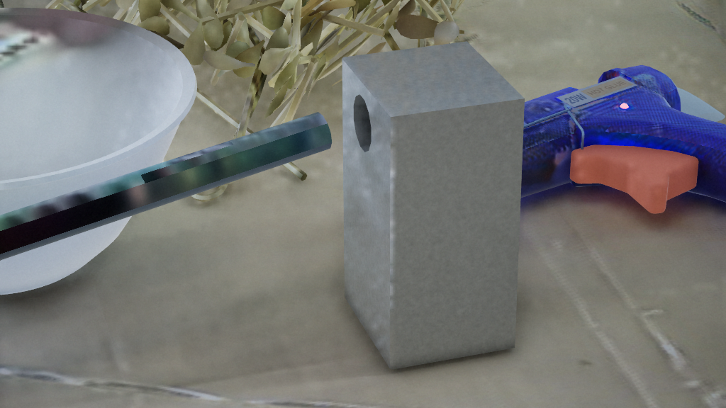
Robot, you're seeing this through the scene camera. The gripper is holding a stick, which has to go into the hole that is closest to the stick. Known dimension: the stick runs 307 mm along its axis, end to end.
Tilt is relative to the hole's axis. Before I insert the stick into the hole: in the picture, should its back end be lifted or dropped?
Lifted
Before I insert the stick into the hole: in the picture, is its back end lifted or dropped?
Dropped
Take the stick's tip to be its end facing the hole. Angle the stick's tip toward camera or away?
toward
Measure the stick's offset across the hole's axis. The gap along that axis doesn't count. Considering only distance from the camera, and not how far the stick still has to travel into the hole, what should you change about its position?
Move it closer to the camera
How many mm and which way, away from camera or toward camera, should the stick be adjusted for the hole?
4.9 mm toward the camera.
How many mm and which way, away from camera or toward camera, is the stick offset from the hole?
4.9 mm away from the camera.
